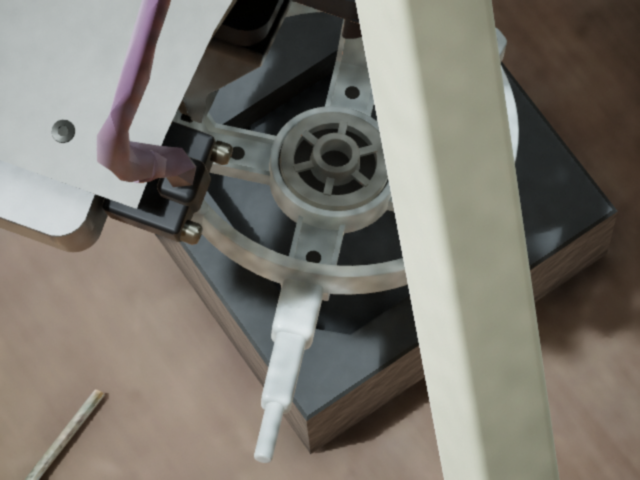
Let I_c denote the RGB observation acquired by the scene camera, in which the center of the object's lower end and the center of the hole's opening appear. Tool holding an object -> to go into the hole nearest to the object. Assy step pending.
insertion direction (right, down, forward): [0.03, 0.32, 0.95]

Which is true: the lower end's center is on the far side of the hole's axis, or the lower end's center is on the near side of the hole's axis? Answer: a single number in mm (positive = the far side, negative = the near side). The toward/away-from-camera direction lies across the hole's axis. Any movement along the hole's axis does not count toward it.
-7.8

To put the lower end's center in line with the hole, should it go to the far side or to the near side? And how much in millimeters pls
far side, 7.8 mm
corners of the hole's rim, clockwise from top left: (179, 152), (387, 17), (535, 210), (323, 352)

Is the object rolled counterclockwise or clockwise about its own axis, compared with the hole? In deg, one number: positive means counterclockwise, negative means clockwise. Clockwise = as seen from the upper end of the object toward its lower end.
-1
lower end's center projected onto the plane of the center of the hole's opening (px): (334, 210)

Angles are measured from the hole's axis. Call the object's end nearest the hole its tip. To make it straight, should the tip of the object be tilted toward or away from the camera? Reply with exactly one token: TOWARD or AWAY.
AWAY
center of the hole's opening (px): (356, 181)
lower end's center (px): (332, 178)

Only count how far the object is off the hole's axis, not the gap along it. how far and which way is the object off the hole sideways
6.2 mm left

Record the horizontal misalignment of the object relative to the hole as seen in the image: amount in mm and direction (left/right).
6.2 mm left

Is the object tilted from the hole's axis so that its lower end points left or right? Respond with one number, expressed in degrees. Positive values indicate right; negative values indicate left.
-6

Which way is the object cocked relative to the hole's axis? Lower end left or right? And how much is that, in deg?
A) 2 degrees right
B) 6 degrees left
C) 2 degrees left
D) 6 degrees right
B
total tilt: 12 degrees
